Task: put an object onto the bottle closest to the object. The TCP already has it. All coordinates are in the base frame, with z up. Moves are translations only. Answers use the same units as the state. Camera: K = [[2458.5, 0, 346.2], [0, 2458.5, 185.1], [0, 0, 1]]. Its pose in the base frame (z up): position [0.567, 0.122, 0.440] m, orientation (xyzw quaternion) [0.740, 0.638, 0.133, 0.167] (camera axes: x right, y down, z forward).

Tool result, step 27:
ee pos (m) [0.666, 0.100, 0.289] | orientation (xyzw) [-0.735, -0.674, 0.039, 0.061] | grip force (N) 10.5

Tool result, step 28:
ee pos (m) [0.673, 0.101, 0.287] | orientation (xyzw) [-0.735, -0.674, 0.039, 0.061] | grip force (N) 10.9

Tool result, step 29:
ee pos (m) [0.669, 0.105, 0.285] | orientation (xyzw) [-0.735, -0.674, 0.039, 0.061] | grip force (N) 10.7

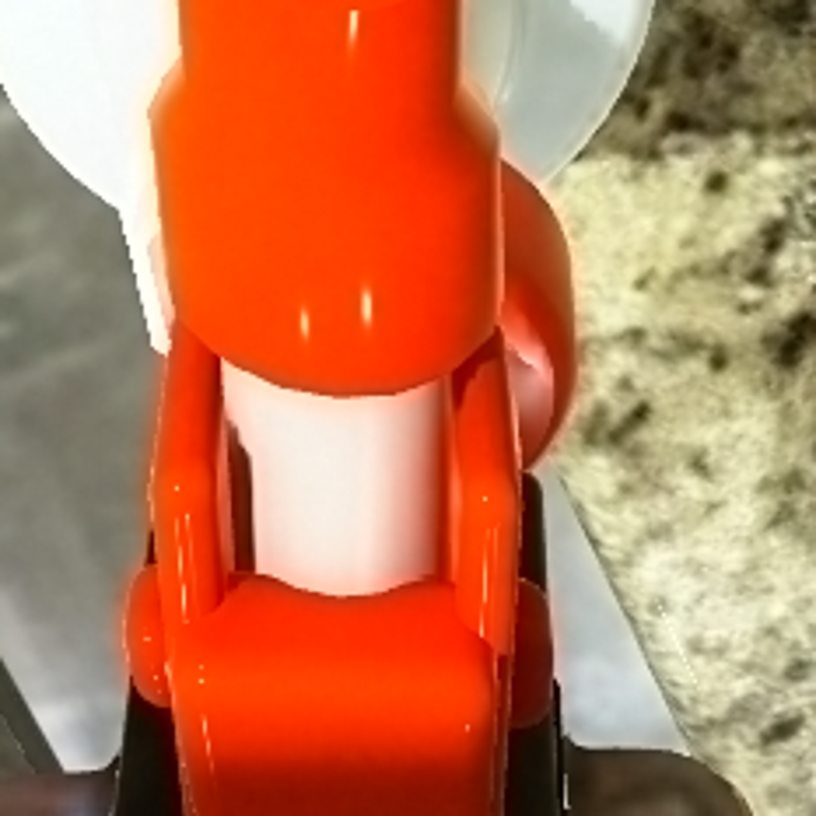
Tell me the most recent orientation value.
[-0.735, -0.674, 0.039, 0.061]
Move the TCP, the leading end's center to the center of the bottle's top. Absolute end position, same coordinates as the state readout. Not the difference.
[0.671, 0.096, 0.278]
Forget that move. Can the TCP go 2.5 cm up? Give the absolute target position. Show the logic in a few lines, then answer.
Now at [0.669, 0.105, 0.285]
Move by [0.000, 0.000, 0.025]
x: 0.669 + 0.000 = 0.669
y: 0.105 + 0.000 = 0.105
z: 0.285 + 0.025 = 0.310
Answer: [0.669, 0.105, 0.310]
